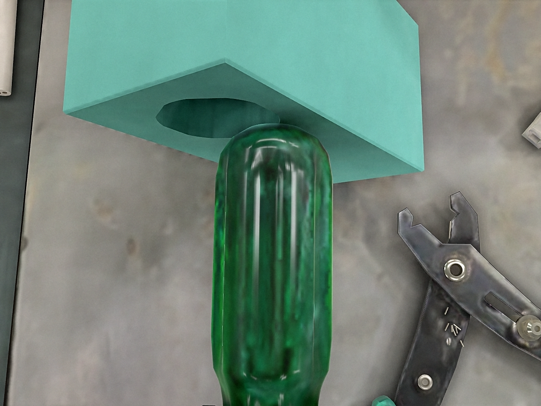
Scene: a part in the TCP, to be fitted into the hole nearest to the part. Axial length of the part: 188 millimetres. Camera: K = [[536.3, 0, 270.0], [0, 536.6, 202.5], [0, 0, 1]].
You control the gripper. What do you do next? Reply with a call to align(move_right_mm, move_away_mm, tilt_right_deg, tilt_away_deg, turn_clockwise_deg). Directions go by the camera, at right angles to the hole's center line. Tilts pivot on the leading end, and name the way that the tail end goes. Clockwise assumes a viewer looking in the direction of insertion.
align(-11.7, -1.2, 0, -1, 0)
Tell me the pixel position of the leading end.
[274, 128]
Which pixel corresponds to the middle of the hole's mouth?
[218, 120]
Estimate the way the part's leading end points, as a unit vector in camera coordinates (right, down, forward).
[0.01, -0.99, 0.17]
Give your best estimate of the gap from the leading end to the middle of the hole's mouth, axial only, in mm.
1.1 mm
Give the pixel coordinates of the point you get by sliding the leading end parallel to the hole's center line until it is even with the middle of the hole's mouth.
[274, 123]
